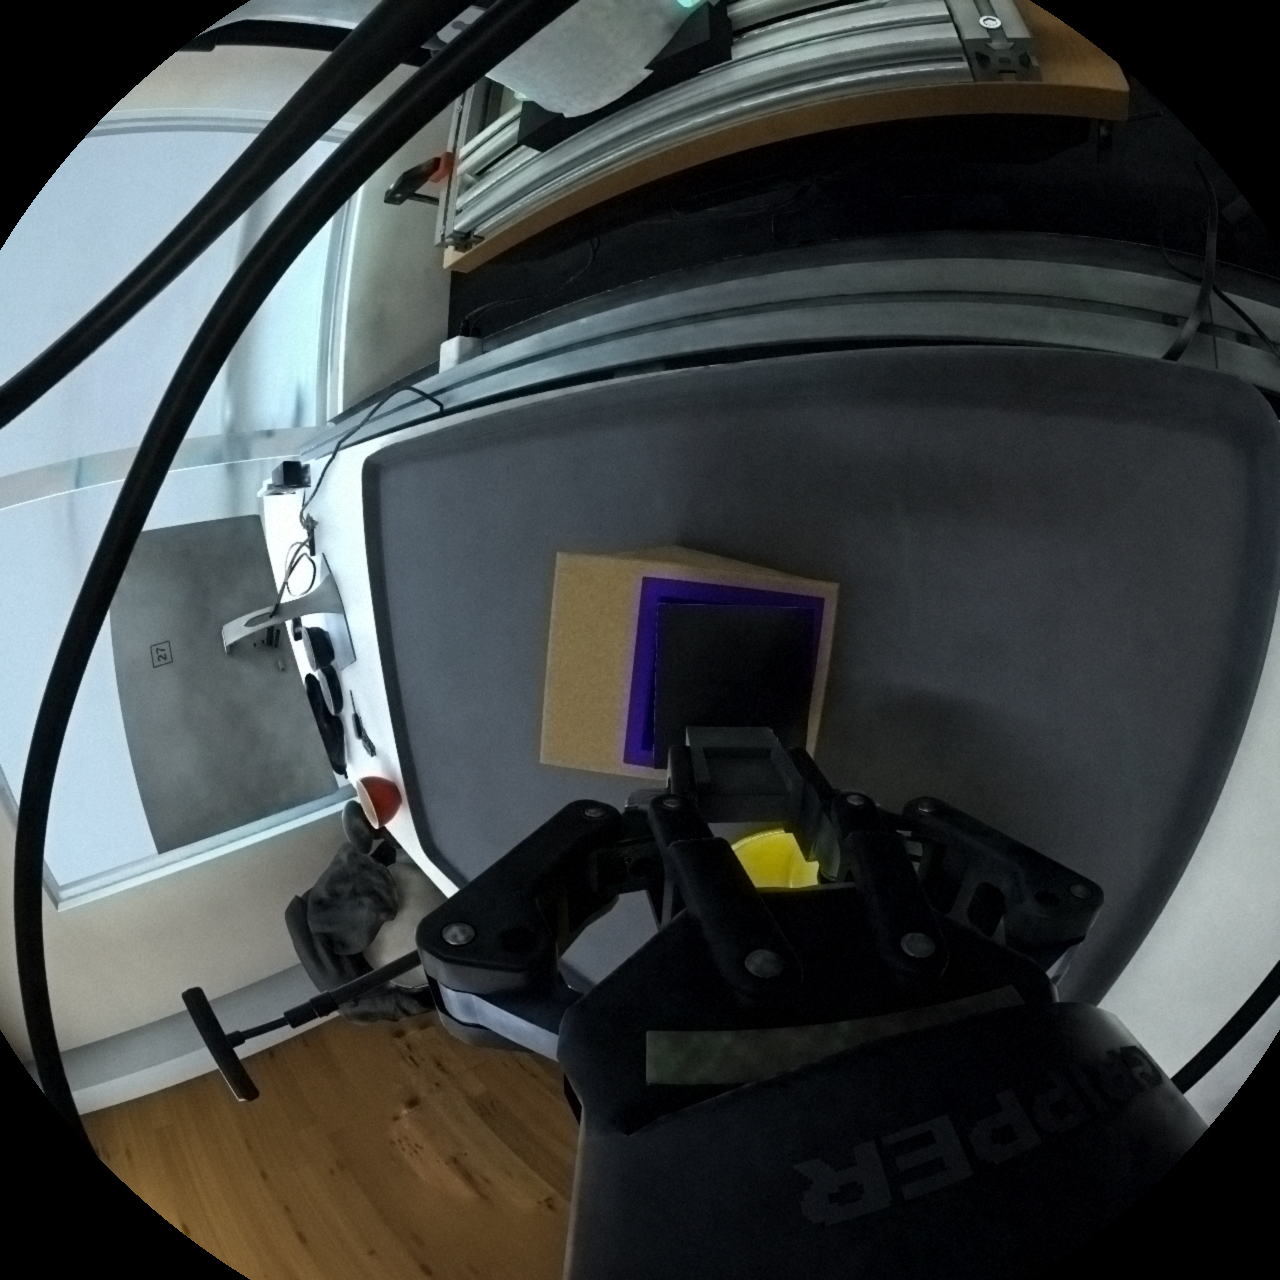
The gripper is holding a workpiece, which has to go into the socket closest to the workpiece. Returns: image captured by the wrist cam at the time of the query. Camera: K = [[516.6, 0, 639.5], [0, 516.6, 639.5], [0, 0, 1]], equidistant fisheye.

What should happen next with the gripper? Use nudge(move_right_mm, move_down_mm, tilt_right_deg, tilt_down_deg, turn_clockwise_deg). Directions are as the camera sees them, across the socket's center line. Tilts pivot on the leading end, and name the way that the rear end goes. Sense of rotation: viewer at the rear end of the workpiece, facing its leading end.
nudge(-2.2, 1.3, -3, -4, 5)
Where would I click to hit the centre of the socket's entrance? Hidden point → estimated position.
(723, 683)
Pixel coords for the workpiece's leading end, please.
(732, 686)
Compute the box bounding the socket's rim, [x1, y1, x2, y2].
[640, 595, 807, 765]
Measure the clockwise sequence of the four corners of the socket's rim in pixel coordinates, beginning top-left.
(657, 595), (807, 613), (784, 765), (640, 750)
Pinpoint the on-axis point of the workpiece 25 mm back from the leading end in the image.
(744, 705)
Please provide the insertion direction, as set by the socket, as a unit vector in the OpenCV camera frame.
[0.08, -0.09, 0.99]
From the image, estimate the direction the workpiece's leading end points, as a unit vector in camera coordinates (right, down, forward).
[0.03, -0.16, 0.99]
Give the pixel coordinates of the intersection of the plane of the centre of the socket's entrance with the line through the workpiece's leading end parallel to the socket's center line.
(729, 680)
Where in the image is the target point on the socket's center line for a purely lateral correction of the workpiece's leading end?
(726, 690)
